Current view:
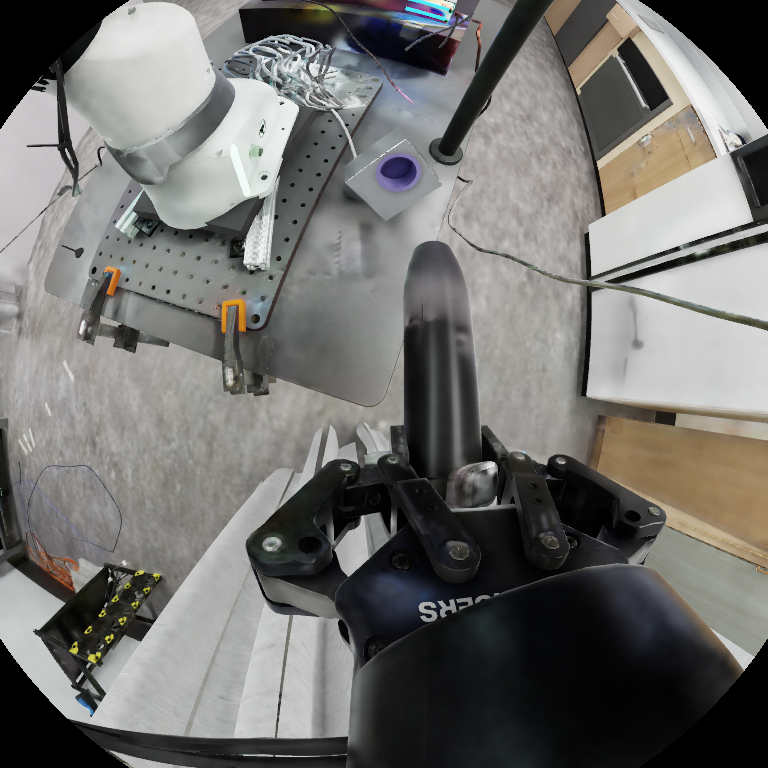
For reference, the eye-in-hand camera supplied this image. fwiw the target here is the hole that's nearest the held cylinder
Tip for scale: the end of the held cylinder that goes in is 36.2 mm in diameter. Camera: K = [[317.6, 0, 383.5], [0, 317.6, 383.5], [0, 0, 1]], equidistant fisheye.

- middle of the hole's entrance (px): (398, 172)
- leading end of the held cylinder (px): (432, 251)
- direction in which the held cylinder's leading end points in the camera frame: [0.02, -0.96, 0.29]
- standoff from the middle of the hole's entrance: 152.5 mm
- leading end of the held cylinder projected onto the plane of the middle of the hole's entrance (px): (398, 161)
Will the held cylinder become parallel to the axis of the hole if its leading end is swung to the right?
no
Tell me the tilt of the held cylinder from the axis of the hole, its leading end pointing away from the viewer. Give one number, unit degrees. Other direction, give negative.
-8
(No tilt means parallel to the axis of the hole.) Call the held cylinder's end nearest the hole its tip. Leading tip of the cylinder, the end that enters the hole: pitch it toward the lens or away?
Away
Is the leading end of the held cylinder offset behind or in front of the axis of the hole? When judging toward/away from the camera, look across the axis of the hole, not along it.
in front
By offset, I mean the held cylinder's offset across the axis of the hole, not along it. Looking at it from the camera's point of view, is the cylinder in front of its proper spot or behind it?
front
